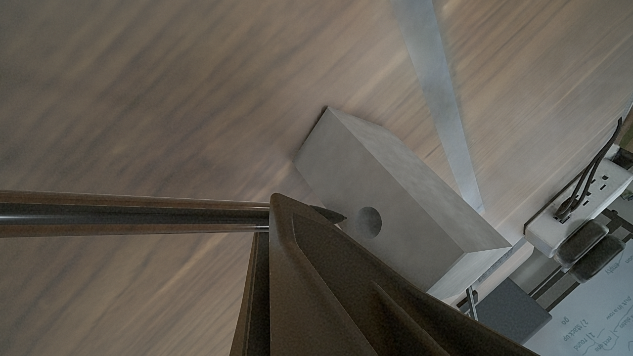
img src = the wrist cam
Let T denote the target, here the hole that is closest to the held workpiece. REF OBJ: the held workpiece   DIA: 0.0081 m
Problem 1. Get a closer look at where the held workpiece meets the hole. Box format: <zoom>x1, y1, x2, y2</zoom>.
<zoom>300, 160, 400, 260</zoom>
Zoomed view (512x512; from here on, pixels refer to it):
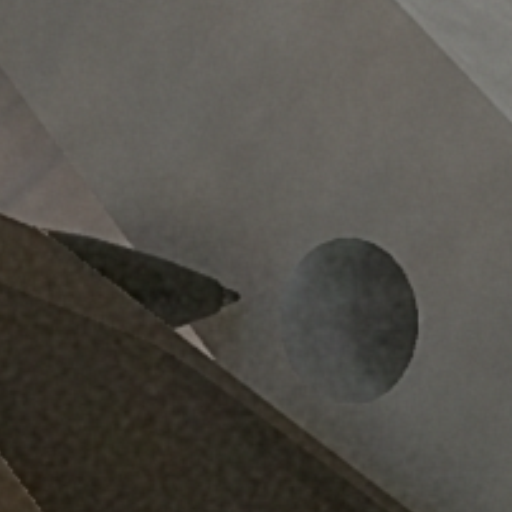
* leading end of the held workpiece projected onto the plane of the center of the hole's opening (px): [243, 297]
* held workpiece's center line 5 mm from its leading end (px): [188, 296]
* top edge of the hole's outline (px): [347, 237]
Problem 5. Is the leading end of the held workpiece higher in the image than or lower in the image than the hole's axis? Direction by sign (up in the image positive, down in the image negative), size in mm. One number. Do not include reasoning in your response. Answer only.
1.4
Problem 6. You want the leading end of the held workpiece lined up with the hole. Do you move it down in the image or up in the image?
down
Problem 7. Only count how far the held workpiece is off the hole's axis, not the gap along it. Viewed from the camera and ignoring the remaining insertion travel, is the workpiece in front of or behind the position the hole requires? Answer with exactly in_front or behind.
behind
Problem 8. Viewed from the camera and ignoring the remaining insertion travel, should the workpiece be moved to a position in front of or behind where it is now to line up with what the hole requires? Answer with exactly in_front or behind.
in_front
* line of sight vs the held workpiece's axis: 39°
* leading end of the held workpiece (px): [236, 296]
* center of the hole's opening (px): [347, 320]
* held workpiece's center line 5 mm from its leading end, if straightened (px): [189, 295]
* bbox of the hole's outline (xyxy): [280, 237, 418, 405]
